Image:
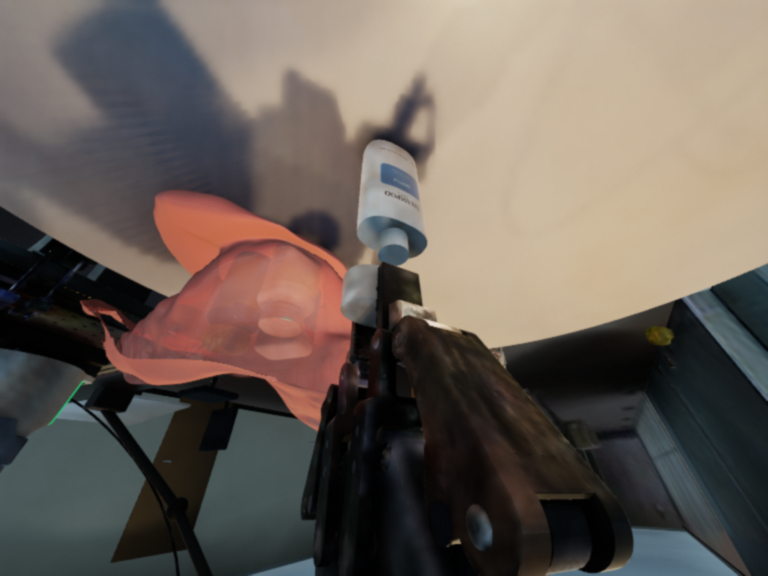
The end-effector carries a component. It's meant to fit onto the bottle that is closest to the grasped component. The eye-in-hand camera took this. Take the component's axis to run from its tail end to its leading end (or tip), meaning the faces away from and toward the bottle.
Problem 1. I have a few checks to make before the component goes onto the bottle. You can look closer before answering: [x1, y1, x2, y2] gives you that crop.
[310, 210, 430, 330]
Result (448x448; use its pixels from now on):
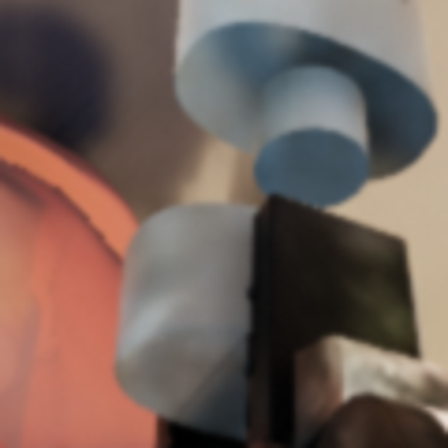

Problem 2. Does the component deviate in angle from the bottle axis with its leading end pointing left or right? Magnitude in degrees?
0 degrees

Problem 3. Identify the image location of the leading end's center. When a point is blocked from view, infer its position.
[274, 280]

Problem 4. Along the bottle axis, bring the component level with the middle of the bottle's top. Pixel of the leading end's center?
[273, 197]

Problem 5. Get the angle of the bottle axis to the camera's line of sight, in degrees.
45 degrees

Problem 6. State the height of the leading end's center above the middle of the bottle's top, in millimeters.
17.1 mm

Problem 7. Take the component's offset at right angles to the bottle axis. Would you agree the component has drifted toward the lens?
No

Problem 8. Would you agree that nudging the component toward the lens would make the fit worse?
No

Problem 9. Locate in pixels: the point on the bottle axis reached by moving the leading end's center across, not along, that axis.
[315, 255]

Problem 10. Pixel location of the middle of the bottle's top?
[311, 171]
